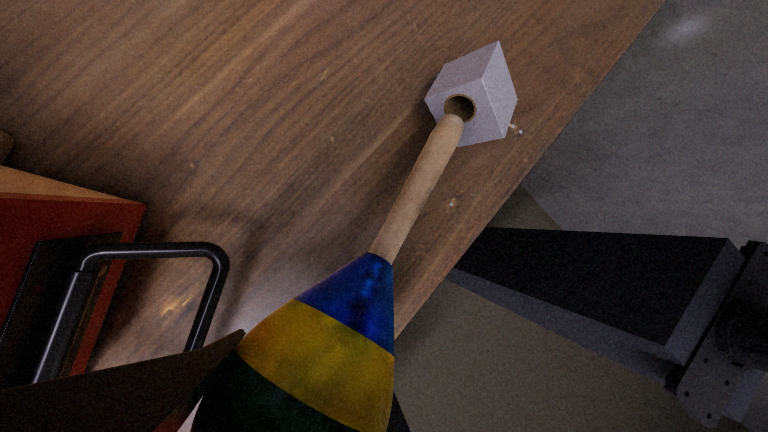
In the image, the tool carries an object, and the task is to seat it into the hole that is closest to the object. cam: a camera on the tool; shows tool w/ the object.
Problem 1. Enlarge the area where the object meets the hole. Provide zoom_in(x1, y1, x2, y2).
zoom_in(390, 80, 510, 200)
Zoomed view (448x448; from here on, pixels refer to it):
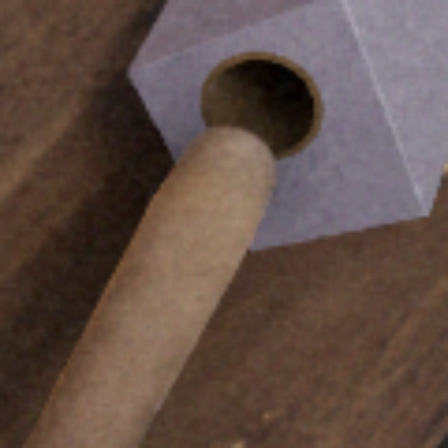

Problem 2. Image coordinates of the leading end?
[235, 158]

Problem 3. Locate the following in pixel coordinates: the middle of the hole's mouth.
[260, 108]

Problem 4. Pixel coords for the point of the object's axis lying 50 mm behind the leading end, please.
[117, 377]

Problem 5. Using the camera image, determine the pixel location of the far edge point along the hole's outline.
[240, 149]

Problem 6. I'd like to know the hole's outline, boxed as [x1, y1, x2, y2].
[207, 59, 314, 154]

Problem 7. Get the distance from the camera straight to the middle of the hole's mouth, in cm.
18.2 cm

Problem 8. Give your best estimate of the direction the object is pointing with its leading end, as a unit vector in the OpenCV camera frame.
[0.45, -0.77, 0.46]

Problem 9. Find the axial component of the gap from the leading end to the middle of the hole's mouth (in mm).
7.4 mm

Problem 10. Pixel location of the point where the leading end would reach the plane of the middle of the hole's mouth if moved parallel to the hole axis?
[249, 129]

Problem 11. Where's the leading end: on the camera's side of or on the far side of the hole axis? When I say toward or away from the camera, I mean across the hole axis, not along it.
Far side

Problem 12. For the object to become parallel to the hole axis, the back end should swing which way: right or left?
Right

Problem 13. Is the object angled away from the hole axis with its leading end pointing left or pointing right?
Right
